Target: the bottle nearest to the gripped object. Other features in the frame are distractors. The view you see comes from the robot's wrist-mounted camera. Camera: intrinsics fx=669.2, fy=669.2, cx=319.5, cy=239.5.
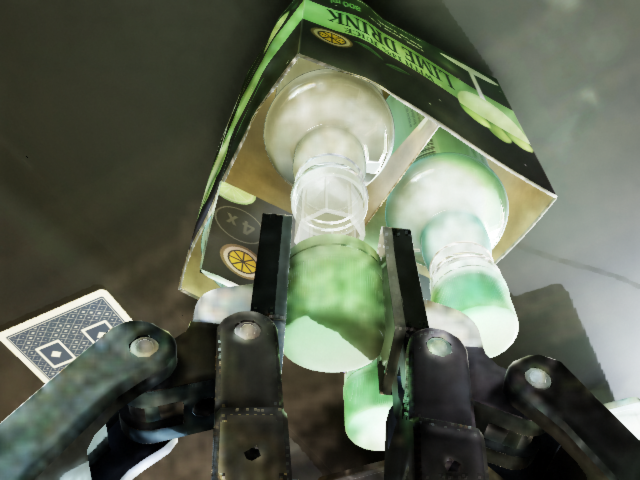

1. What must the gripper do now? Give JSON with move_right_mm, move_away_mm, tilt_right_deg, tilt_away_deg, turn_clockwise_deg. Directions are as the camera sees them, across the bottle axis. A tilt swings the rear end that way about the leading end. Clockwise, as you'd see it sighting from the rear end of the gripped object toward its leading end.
{"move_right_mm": -0.7, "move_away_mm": 9.1, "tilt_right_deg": 1, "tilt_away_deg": -10, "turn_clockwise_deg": 0}
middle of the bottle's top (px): (329, 238)
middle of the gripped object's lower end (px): (332, 268)
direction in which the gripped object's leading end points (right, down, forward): [0.02, -0.71, 0.71]
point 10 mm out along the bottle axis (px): (329, 258)
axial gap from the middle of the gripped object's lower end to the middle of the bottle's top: 27 mm
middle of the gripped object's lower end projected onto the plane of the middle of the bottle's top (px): (331, 211)
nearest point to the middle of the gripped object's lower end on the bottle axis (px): (329, 296)
